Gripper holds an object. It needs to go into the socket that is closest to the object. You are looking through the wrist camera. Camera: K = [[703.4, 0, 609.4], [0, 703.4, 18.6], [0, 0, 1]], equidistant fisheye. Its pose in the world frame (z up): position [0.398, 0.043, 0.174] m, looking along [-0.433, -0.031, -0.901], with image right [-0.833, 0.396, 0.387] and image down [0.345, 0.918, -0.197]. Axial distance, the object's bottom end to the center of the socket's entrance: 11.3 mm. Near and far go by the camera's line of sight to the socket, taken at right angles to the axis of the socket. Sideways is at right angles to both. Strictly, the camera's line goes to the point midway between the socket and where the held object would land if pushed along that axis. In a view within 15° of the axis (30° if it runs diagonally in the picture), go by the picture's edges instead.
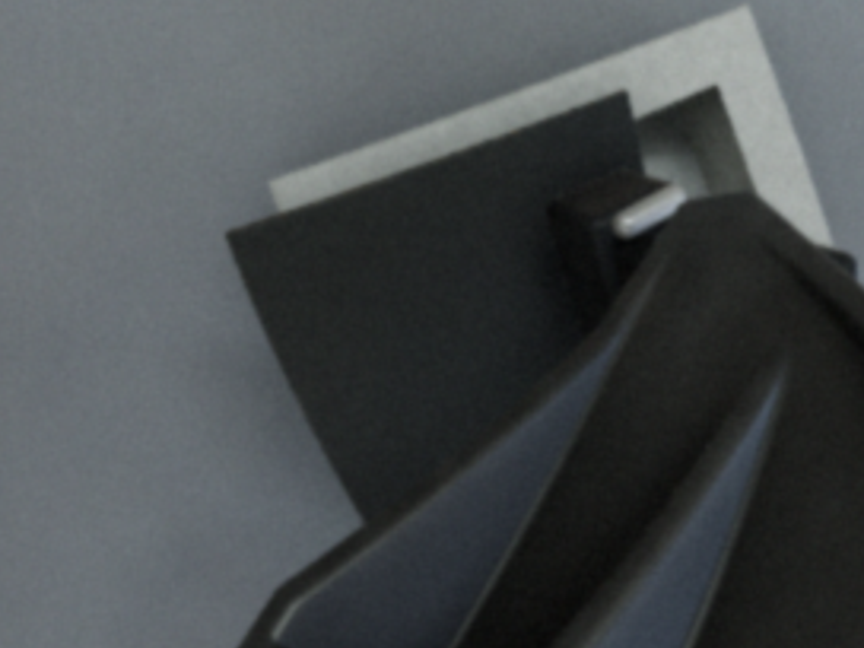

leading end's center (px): [490, 318]
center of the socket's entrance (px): [624, 289]
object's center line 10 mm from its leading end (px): [516, 340]
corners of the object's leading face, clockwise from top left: [224, 231], [622, 88], [681, 360], [366, 526]
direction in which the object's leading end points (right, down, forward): [-0.55, 0.00, 0.83]
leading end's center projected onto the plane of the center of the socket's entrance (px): [476, 305]
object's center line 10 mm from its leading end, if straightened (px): [505, 331]
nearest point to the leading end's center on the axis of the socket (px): [649, 298]
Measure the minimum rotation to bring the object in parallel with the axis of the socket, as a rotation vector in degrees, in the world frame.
[14, 6, 0]
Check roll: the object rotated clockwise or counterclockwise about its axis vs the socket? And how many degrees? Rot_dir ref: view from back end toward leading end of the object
2° clockwise
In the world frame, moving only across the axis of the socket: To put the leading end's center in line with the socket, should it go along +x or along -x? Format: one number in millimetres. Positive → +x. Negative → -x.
-27.6
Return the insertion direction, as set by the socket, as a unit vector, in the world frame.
[0.00, 0.00, -1.00]
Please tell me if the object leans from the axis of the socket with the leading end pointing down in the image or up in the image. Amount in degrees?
3° up
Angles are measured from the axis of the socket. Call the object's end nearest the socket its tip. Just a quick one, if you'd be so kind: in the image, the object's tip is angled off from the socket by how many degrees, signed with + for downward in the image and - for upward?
-3°
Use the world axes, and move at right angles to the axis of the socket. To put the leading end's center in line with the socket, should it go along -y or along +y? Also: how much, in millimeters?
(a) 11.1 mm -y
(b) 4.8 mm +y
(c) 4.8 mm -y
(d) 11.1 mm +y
d
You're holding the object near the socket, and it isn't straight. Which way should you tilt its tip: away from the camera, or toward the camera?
away
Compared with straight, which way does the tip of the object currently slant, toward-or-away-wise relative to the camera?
Toward the camera
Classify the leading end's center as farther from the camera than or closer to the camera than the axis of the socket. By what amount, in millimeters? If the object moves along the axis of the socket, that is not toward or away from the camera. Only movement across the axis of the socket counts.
24.7 mm closer
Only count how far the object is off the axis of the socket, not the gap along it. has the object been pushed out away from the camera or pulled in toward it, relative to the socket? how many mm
pulled in toward the camera, 24.7 mm
